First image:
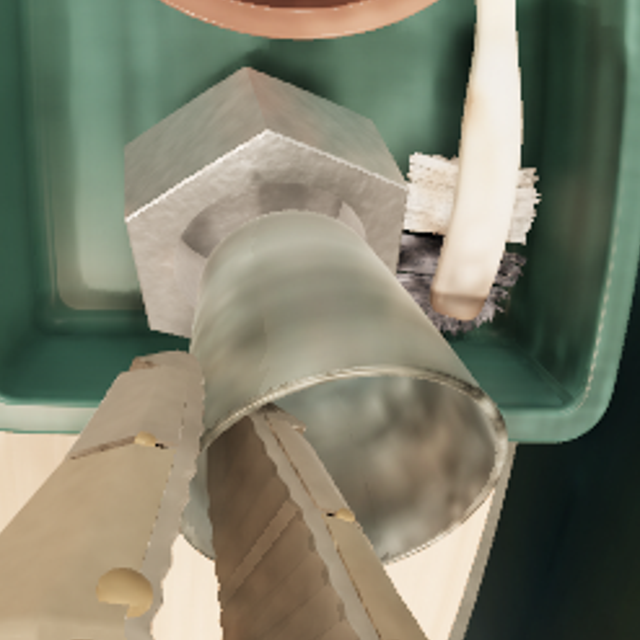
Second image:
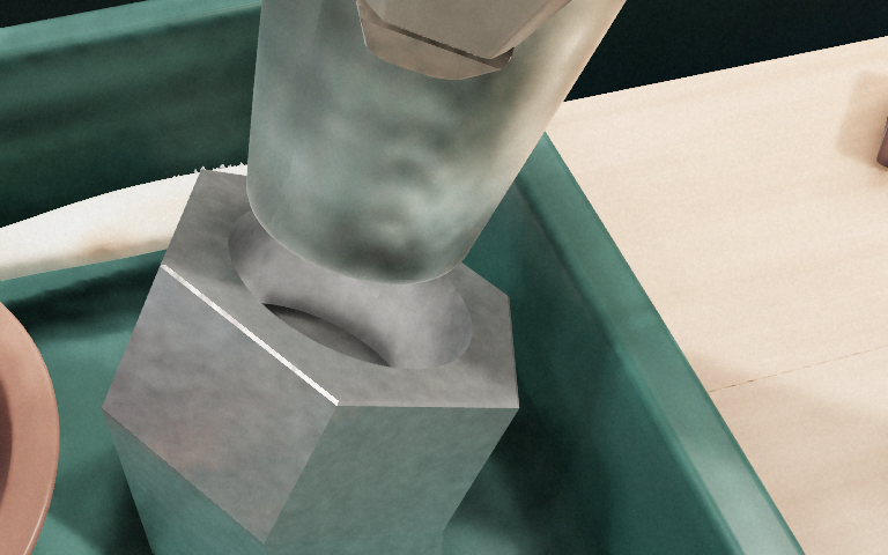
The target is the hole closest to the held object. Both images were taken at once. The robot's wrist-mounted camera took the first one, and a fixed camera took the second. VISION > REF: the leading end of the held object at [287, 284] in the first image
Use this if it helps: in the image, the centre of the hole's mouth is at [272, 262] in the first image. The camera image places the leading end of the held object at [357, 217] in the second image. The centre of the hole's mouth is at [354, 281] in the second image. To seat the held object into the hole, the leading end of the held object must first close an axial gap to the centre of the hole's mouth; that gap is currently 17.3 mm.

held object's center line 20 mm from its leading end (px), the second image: [381, 147]
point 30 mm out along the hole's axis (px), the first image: [287, 328]
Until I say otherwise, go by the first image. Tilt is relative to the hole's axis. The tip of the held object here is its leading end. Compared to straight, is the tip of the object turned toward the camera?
No
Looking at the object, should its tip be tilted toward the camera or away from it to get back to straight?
toward
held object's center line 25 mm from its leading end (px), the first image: [302, 335]
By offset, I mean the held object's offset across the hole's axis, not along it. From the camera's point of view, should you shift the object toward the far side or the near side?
The far side
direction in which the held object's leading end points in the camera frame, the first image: [-0.06, -0.72, 0.69]
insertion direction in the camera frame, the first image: [-0.08, -0.81, 0.58]
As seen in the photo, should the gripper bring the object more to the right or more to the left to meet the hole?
It should bring it more to the left.
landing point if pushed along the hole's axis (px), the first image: [278, 247]
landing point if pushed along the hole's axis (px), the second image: [329, 274]
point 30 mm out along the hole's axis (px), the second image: [404, 182]
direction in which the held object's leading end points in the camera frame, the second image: [-0.31, 0.78, 0.53]
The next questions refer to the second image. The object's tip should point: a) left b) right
a
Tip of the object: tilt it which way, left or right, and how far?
6.4° to the left
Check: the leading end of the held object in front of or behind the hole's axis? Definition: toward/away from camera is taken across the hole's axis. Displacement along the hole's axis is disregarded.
in front
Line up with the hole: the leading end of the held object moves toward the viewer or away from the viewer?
away
